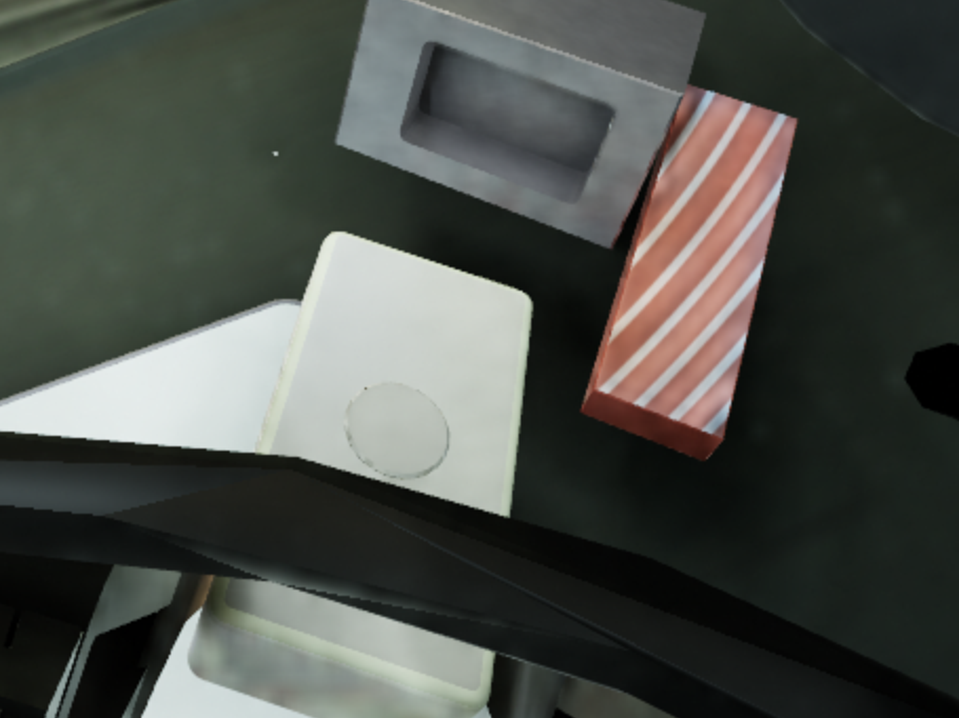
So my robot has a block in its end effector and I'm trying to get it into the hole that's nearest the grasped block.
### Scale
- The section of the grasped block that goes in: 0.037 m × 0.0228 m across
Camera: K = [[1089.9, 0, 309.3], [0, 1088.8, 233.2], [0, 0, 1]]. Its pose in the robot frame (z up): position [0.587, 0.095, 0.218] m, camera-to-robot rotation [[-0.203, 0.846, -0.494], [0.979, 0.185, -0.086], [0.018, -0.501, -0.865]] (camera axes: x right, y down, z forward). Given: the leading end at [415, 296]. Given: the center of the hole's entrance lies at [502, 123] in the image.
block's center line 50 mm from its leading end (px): [354, 549]
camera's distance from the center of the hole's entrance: 21.3 cm
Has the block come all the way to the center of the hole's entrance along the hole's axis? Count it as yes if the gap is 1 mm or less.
no
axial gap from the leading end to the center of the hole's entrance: 37 mm
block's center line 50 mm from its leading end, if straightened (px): [307, 505]
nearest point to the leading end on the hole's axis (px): [446, 230]
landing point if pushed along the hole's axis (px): [472, 187]
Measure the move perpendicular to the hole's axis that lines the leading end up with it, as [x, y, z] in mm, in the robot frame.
[-5.4, 2.7, 15.1]
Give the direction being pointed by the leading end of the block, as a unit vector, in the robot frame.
[-0.97, 0.05, -0.23]
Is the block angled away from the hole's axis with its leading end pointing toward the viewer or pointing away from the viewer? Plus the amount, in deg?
toward, 6°
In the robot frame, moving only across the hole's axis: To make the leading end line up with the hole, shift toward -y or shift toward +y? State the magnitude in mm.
+y, 3 mm
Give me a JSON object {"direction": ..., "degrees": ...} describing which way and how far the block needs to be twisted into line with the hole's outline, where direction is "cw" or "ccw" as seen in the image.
{"direction": "ccw", "degrees": 5}
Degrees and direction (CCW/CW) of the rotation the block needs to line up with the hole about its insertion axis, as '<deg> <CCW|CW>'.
5 CCW
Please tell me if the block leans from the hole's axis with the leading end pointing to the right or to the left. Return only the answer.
left
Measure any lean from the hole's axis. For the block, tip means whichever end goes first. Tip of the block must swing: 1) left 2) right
2
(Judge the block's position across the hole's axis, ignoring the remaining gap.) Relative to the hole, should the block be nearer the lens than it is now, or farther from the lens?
Nearer
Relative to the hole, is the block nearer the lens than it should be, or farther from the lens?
Farther
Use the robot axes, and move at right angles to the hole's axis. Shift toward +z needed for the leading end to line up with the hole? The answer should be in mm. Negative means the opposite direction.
15
